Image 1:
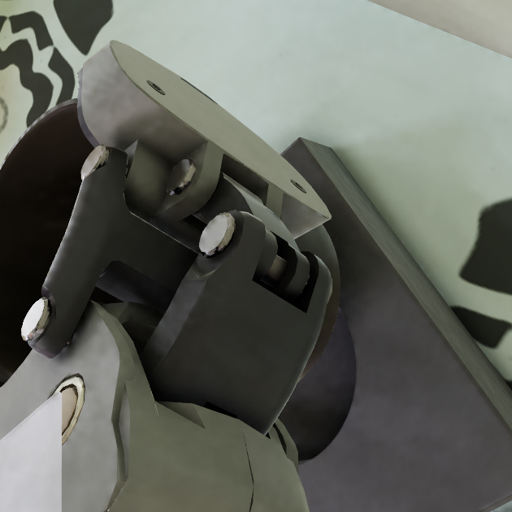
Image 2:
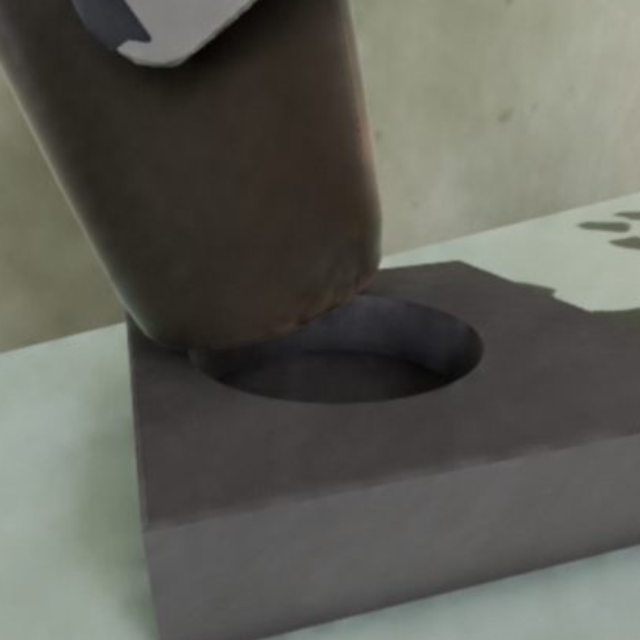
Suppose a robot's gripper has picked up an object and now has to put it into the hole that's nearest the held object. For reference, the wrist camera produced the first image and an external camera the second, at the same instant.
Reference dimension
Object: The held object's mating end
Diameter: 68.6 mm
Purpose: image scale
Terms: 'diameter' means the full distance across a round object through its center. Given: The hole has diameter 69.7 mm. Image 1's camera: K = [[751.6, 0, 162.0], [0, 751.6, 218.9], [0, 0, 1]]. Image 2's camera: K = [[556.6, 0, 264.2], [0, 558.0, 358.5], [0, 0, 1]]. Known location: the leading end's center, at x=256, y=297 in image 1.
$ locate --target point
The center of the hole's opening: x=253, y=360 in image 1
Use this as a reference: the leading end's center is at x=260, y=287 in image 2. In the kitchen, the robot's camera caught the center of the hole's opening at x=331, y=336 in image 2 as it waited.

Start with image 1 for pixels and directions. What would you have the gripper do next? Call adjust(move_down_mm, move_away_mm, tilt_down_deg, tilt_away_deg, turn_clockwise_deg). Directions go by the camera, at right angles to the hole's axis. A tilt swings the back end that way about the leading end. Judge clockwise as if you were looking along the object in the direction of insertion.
adjust(19.7, 9.0, 12, -9, 0)
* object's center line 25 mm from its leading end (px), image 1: x=201, y=281
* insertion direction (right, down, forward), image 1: [0.59, 0.07, 0.80]
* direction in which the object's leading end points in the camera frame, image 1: [0.72, 0.25, 0.65]
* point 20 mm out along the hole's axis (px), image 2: x=331, y=255
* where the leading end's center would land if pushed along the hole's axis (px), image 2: x=262, y=320
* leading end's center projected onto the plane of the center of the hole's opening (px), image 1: x=270, y=296
